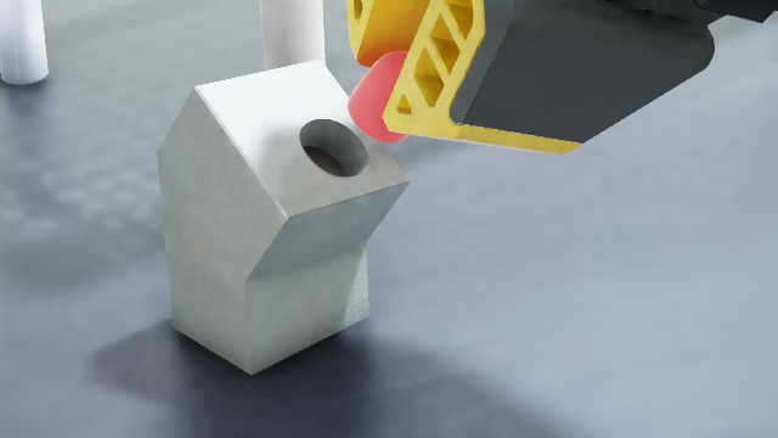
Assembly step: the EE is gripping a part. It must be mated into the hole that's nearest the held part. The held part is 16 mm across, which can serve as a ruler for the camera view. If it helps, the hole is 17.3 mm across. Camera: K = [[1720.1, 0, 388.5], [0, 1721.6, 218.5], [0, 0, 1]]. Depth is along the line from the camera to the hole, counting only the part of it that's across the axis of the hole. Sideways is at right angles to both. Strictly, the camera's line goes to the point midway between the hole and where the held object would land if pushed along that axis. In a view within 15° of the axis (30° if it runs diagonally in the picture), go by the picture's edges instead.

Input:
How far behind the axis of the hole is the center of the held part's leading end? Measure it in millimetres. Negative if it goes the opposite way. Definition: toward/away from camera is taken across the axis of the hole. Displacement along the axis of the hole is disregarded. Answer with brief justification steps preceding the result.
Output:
Leading end at (377, 118), hole at (334, 147)
Gap along the axis ≈ 10.9 mm
Pushed straight in, it lands at (357, 147)
Its miss has a component of 12.7 px away from the viewer
Scale that way ≈ 2.76 px/mm
Offset = 12.7 / 2.76 = 4.6 mm
So: 4.6
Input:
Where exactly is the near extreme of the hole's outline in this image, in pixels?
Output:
(319, 168)
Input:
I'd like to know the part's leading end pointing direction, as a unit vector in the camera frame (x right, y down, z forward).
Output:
[-0.45, 0.61, 0.65]
